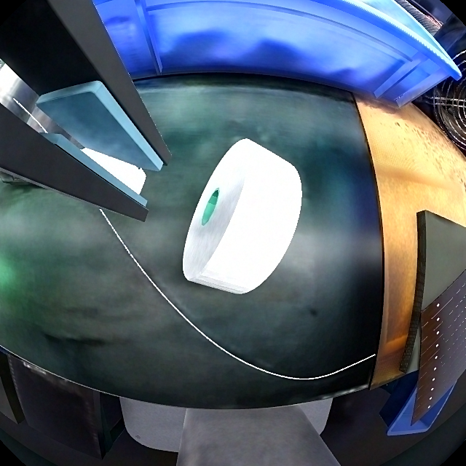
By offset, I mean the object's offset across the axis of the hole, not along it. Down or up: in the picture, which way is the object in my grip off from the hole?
down
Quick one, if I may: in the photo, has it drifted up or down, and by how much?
Down, 2.6 mm
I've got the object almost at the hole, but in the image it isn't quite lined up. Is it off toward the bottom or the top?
bottom
